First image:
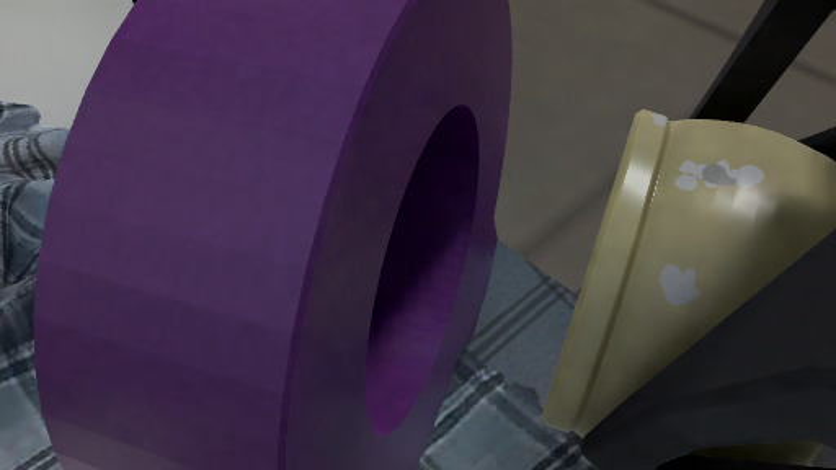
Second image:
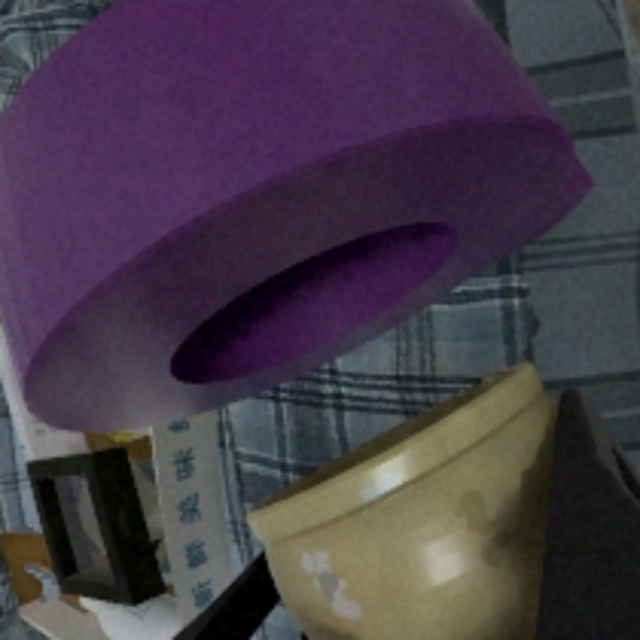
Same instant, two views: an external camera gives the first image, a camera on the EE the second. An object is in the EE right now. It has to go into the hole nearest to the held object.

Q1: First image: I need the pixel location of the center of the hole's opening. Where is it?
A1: (430, 270)

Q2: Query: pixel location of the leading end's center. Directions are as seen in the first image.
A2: (587, 266)

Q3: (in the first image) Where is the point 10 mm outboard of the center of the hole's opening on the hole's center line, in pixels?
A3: (471, 281)

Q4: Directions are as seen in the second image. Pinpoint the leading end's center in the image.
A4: (387, 438)

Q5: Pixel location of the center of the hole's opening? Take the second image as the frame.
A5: (318, 312)

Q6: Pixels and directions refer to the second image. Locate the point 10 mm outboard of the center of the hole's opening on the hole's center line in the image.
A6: (337, 348)

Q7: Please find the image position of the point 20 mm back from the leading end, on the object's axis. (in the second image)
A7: (432, 515)

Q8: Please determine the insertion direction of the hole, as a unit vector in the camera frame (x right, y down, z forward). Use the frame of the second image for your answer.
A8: [-0.49, -0.83, 0.27]

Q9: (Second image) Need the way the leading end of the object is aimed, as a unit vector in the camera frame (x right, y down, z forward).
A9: [-0.49, -0.85, 0.20]

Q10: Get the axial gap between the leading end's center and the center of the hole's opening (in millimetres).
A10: 34.8

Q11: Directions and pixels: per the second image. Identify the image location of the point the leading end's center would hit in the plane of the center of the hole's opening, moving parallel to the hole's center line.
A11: (315, 301)

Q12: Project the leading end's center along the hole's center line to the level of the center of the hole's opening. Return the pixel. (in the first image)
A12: (437, 230)

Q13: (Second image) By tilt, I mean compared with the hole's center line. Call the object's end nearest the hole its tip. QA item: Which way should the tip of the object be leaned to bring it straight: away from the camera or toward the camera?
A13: The tip should be leaned 4° away from the camera.

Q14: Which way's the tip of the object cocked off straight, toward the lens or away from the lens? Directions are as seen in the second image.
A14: Toward

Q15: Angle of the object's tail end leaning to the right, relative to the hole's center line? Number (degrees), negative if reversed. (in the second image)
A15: 1

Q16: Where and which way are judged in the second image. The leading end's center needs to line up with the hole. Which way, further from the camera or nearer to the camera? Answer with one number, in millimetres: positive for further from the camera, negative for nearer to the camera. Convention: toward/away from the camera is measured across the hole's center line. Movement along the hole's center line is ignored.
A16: 9.9

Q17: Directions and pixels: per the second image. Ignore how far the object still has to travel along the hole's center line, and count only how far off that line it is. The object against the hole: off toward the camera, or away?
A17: toward the camera
